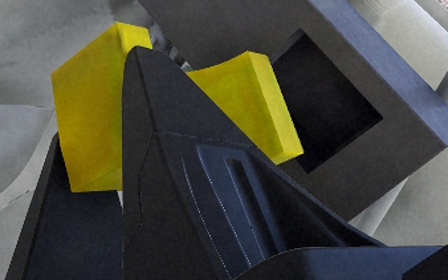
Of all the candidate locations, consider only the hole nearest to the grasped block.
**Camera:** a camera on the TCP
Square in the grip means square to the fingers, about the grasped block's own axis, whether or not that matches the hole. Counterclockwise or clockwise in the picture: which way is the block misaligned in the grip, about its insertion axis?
clockwise
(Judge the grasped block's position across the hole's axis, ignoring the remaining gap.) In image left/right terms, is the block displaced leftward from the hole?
Yes
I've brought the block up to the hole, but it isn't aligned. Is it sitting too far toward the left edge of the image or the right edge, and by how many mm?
The left edge, 12.4 mm
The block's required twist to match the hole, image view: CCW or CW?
CCW
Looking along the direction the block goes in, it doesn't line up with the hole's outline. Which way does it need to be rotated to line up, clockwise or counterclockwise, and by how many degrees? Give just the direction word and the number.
counterclockwise 11
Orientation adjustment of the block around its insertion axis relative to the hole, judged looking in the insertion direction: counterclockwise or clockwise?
counterclockwise
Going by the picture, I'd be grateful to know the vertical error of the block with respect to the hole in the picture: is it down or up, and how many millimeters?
Down, 4.2 mm
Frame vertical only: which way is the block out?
Toward the bottom
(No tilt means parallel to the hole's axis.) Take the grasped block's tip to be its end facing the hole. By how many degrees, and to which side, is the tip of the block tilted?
12° to the right
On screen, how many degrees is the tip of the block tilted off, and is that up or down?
17°, down
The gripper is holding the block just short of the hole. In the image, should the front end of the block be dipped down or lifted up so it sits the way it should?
up
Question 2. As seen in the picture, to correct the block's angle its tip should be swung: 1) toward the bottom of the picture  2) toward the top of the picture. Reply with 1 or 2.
2
